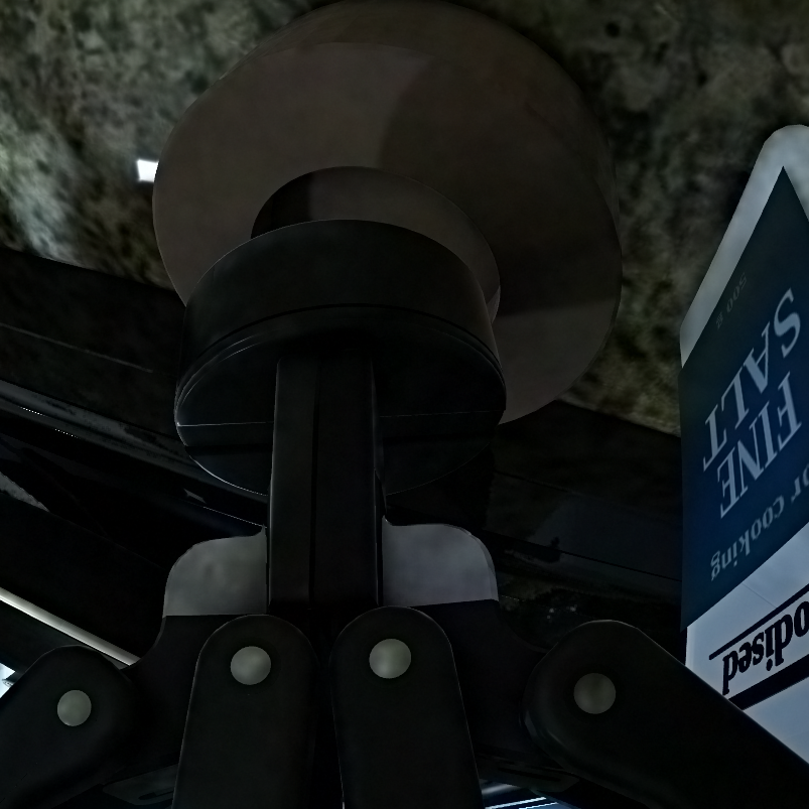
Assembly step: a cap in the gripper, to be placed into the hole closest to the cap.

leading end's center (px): (335, 331)
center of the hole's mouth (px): (370, 280)
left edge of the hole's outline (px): (251, 231)
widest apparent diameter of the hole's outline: 259 px
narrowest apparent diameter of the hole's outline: 192 px
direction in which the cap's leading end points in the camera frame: [-0.09, -0.83, 0.55]
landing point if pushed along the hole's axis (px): (369, 252)
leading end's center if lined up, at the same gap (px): (337, 359)
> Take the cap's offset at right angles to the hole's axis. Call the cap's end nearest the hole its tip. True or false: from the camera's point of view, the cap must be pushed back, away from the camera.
True
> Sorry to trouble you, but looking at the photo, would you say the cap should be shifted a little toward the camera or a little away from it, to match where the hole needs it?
away
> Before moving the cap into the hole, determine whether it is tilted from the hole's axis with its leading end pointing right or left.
left
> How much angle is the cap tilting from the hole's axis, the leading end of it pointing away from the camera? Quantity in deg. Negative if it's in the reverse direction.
0
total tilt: 21°
